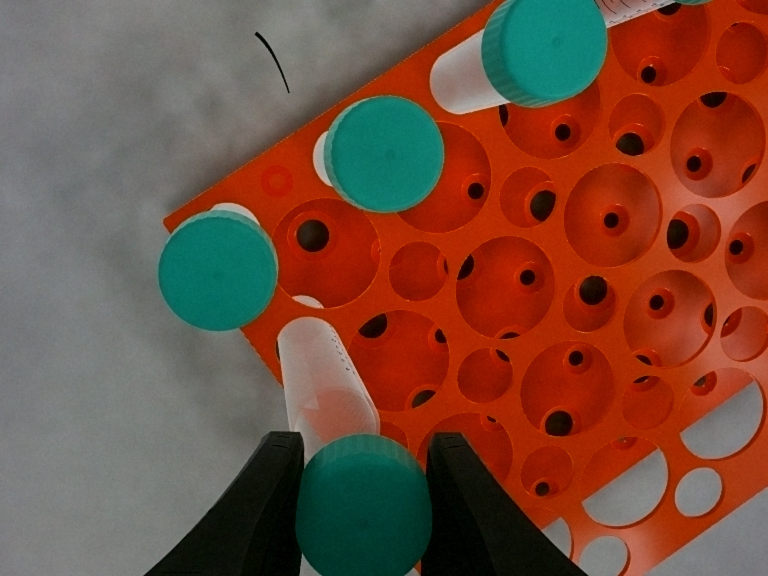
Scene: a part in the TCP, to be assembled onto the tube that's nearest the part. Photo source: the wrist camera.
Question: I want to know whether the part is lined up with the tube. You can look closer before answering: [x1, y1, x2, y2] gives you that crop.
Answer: [180, 256, 500, 576]
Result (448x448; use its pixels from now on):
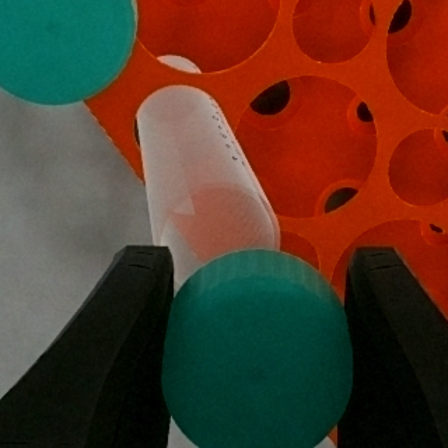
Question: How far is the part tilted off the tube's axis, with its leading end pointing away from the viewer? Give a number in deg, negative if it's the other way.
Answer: 9.0
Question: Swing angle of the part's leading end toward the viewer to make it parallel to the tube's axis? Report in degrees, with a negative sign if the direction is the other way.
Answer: 9.0
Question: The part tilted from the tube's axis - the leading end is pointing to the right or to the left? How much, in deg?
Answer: Right, 5.0°
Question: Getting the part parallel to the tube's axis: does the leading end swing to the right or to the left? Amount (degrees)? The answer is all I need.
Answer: Left, 5.0°
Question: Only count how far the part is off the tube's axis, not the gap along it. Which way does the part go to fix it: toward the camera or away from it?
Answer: Toward the camera, 4 mm.
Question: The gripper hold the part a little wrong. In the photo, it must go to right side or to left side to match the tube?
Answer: Left side
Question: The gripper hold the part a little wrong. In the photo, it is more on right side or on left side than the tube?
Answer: Right side
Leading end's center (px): [256, 339]
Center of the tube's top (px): [218, 243]
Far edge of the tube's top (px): [234, 300]
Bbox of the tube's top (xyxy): [154, 181, 280, 303]
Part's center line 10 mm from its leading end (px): [257, 372]
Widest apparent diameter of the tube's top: 129 px
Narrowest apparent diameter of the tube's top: 117 px
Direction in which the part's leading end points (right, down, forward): [-0.04, -0.04, 1.00]
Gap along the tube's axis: 20 mm
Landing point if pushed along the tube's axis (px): [235, 270]
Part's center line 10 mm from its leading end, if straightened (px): [269, 384]
